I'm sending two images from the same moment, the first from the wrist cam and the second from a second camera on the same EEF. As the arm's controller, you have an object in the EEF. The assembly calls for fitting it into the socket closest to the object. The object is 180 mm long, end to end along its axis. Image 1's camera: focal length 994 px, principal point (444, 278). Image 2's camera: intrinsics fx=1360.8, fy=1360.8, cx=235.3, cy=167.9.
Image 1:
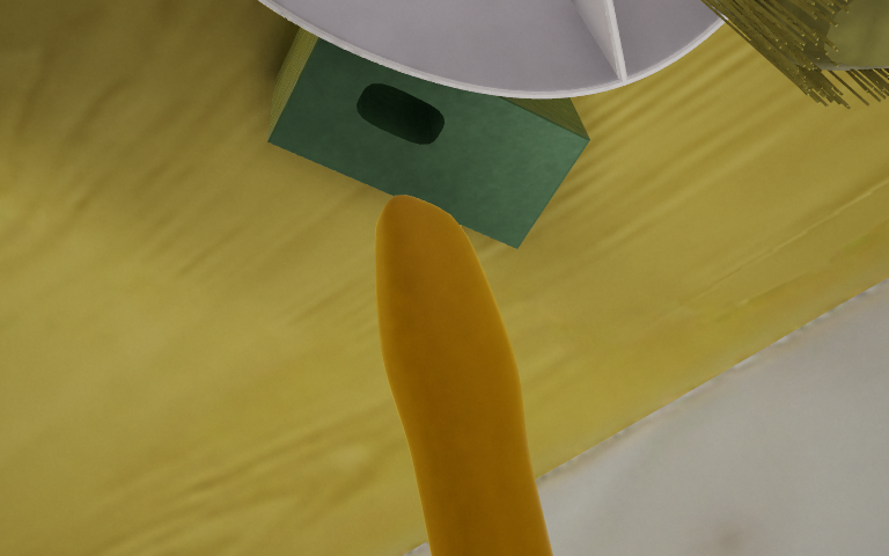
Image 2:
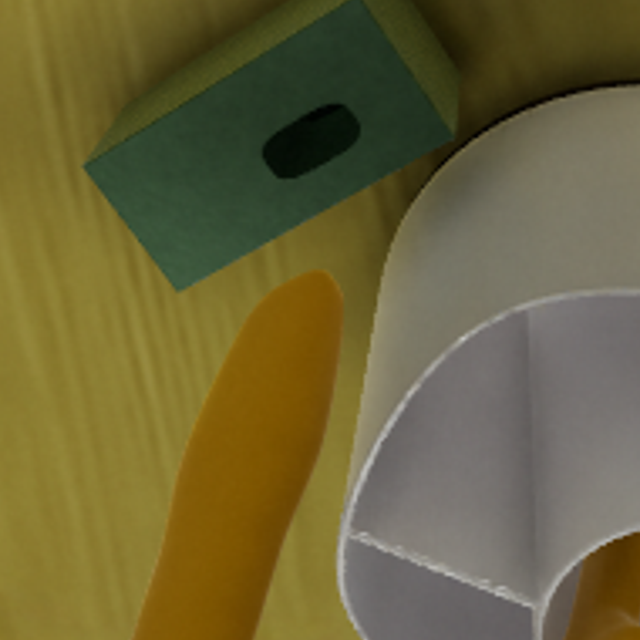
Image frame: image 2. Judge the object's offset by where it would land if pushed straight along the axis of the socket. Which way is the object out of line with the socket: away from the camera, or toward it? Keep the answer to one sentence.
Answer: It is out of line away from the camera.

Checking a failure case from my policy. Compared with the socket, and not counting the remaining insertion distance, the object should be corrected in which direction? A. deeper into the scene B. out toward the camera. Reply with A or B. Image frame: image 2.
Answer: B

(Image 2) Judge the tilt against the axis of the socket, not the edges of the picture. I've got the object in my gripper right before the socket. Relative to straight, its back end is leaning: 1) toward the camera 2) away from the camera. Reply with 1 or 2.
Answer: 2

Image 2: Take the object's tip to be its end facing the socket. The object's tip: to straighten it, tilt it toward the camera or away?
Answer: Away, by 2°.

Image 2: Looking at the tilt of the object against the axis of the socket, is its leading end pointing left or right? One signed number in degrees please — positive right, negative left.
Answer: 1

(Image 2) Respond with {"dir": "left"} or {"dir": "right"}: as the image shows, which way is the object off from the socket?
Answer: {"dir": "right"}
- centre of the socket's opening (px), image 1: (401, 114)
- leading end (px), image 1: (417, 209)
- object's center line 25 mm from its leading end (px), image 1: (433, 281)
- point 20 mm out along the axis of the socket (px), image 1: (406, 150)
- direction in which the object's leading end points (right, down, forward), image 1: [-0.13, -0.56, 0.82]
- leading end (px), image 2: (302, 287)
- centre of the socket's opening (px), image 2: (310, 141)
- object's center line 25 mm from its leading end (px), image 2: (277, 366)
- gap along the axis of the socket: 58.9 mm
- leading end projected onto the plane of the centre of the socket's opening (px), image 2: (339, 156)
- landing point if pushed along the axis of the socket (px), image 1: (400, 88)

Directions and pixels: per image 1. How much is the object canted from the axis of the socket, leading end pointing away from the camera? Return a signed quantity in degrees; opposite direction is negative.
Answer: -1

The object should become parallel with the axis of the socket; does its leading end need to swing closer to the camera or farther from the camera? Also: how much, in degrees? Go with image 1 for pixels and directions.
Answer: 1° farther
